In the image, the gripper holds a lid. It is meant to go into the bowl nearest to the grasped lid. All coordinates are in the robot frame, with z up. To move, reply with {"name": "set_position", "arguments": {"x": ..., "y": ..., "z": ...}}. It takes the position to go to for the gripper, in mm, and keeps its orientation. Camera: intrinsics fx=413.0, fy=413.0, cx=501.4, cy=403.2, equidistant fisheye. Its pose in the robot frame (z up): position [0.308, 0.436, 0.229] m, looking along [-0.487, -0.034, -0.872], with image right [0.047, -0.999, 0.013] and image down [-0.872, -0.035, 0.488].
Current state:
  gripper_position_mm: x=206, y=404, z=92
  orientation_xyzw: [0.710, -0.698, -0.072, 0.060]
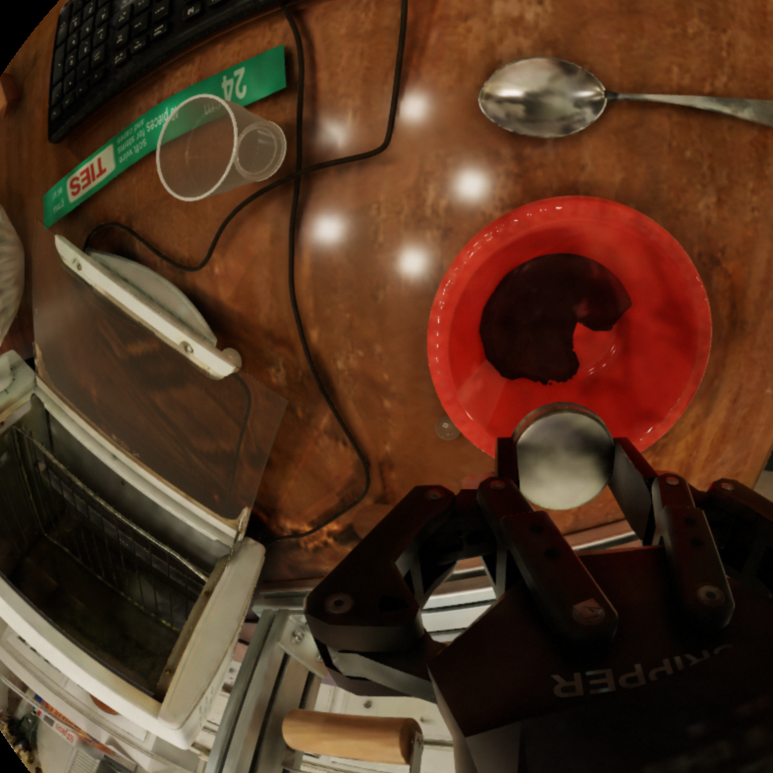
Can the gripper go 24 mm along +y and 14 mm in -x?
{"name": "set_position", "arguments": {"x": 192, "y": 428, "z": 92}}
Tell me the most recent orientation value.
[0.710, -0.698, -0.072, 0.060]
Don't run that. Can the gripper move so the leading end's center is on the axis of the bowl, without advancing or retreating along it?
{"name": "set_position", "arguments": {"x": 235, "y": 392, "z": 92}}
